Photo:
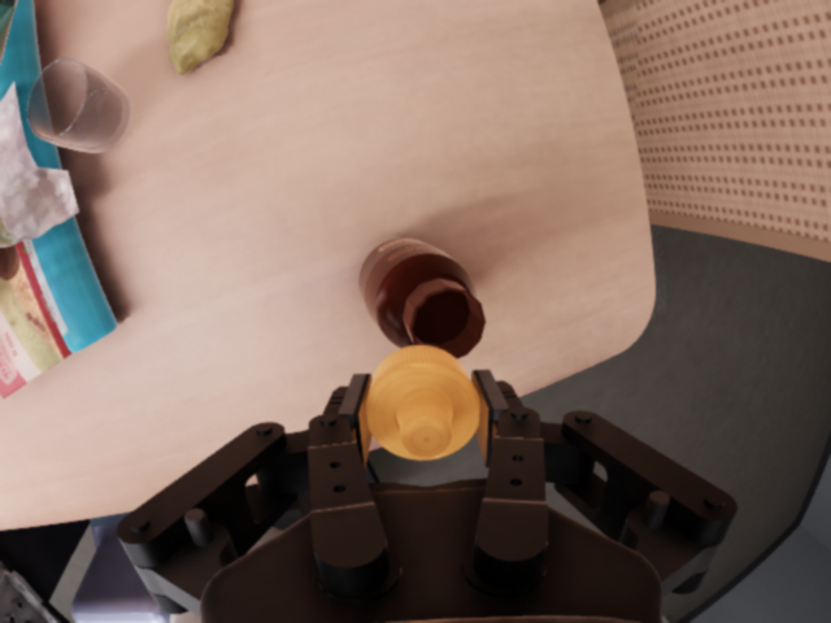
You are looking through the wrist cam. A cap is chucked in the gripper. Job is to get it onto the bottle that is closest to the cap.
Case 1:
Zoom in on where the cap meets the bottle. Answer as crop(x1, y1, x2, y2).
crop(260, 220, 550, 510)
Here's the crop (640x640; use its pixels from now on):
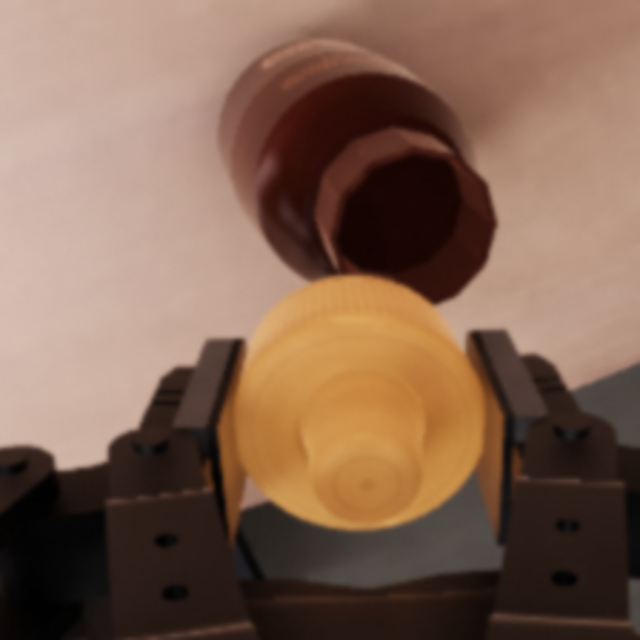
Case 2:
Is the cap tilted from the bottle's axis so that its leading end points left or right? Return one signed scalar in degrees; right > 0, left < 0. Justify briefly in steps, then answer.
Leading end at [353, 371]
30 mm back along its center line: [356, 466]
If it were straight, that would be at [393, 460]
The difference has a component of 36.7 px left
At about 6.55 px/mm, that's 36.7 / 6.55 = 5.6 mm
Its rear end leans asin(5.6 / 30) = 11° that way, so its leading end points right
=> 11
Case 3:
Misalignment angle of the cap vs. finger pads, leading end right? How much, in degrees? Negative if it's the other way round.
0
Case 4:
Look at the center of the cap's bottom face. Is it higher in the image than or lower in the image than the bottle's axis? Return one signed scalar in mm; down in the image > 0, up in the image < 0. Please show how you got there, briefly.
Leading end at [353, 371], bottle at [416, 231]
Gap along the axis ≈ 25.2 mm
Pushed straight on, it lands at [328, 316]
Its miss has a component of 78.0 px down in the image
Scale that way ≈ 4.6 px/mm
Offset = 78.0 / 4.6 = 17.0 mm
=> 17.0
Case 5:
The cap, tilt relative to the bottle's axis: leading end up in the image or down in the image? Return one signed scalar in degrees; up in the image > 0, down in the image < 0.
1
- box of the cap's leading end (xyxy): [246, 272, 458, 459]
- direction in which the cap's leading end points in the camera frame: [-0.01, -0.30, 0.95]
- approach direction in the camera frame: [-0.19, -0.28, 0.94]
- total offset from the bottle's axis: 24.9 mm
